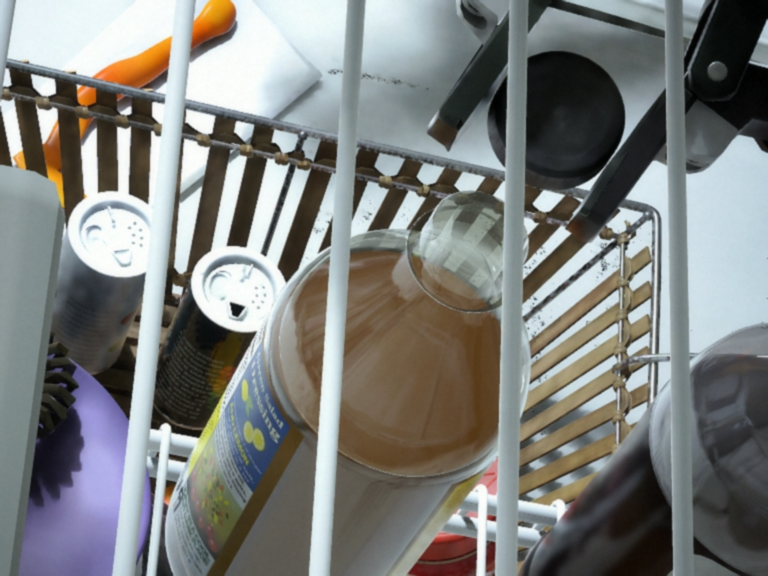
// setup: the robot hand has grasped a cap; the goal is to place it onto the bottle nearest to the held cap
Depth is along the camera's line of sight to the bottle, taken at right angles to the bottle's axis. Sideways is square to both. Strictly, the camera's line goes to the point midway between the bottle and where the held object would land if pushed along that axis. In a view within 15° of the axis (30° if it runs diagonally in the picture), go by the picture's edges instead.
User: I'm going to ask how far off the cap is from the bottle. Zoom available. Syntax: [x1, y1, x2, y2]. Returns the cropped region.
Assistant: [380, 0, 750, 370]
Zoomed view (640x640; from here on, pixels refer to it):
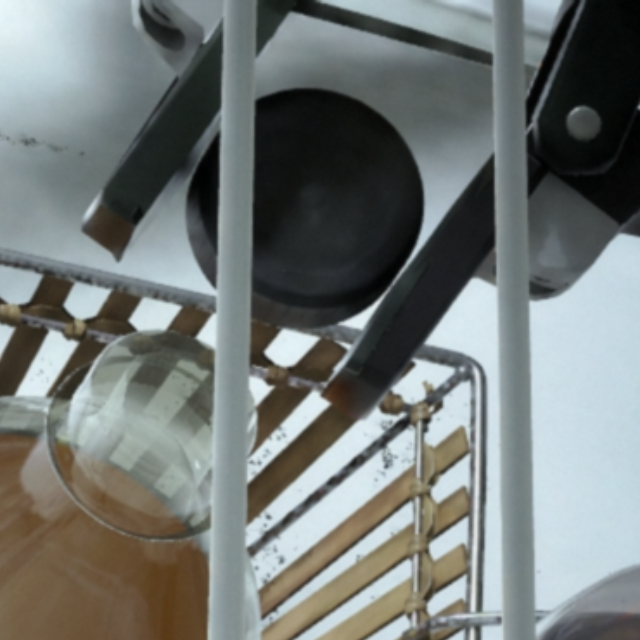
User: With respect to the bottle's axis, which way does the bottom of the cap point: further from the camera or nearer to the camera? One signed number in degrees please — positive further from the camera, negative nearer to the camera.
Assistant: 22
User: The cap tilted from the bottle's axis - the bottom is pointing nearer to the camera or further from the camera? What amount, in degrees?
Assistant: 22 degrees further
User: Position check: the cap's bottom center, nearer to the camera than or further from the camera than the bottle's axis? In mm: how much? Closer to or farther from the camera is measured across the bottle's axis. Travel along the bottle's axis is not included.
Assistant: 13.3 mm further
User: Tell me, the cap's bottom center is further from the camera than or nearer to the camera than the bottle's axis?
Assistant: further
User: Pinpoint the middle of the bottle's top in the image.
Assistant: (175, 402)
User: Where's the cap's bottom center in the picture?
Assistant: (298, 218)
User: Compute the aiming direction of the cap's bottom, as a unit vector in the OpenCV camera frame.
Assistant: [-0.11, 0.20, 0.97]
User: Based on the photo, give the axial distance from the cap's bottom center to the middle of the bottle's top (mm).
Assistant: 30.8
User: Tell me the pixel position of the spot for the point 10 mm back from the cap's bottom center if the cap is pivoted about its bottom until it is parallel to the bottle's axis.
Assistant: (324, 177)
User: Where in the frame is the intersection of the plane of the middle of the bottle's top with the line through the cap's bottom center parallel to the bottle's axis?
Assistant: (220, 339)
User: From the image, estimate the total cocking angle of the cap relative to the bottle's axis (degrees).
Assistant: 22
